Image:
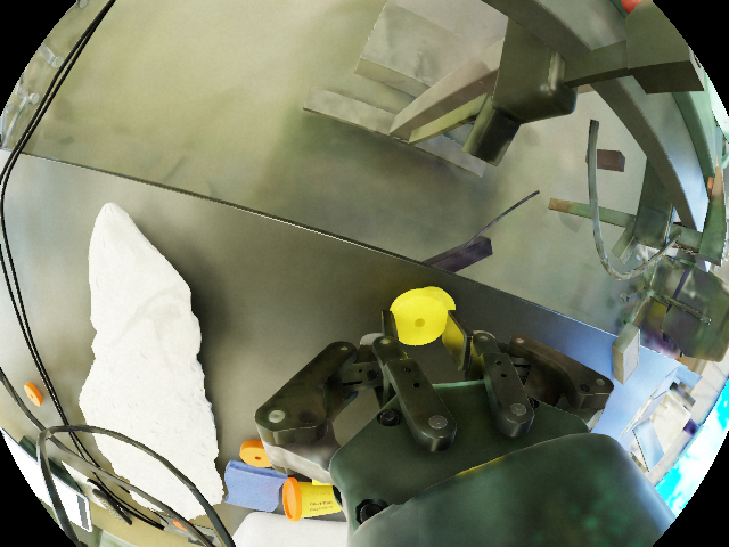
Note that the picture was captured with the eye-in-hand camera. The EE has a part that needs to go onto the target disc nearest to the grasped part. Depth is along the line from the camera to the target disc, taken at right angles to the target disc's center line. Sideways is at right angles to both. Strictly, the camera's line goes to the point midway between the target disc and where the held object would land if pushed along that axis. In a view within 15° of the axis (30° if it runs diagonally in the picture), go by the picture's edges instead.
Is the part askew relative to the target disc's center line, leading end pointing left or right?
right
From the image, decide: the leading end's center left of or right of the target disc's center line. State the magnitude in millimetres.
left, 7 mm
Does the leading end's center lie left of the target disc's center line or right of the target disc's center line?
left
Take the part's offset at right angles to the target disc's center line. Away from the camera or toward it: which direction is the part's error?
Toward the camera.
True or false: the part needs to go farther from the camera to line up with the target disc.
True
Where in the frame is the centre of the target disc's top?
(432, 316)
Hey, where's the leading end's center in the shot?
(416, 313)
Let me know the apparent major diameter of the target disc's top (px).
52 px
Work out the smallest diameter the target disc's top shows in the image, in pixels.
42 px
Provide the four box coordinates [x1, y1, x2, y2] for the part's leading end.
[388, 288, 444, 336]
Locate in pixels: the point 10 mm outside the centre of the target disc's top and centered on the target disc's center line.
(438, 323)
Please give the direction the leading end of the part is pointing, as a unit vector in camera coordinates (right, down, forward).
[-0.01, -0.41, 0.91]
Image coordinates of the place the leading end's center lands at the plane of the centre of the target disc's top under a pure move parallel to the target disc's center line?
(413, 308)
